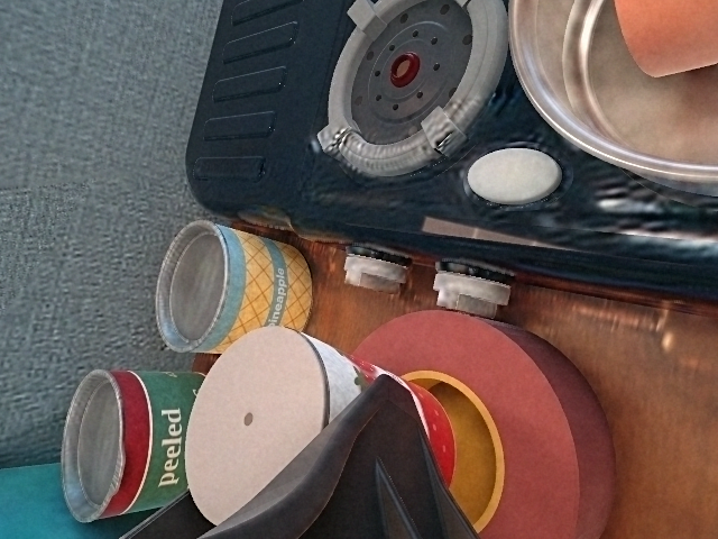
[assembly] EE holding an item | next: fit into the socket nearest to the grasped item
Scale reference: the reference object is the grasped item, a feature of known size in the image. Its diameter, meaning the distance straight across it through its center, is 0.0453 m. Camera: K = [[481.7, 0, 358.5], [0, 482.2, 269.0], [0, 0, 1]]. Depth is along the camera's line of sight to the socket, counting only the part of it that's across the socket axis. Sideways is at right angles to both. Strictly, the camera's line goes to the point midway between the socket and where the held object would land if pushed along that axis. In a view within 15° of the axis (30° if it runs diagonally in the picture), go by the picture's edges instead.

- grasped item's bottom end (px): (392, 453)
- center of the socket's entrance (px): (426, 454)
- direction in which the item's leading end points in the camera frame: [0.58, 0.40, 0.71]
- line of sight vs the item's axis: 33 degrees
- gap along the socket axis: 11.0 mm
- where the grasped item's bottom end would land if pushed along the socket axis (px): (412, 450)

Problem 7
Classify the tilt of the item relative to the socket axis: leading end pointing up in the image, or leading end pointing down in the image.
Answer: down

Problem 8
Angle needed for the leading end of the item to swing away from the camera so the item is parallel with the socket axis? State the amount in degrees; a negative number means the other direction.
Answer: -7

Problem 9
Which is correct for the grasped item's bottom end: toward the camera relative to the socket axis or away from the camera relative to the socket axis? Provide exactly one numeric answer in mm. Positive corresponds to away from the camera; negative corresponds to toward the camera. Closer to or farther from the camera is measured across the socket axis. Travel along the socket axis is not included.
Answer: 5.3
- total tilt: 13 degrees
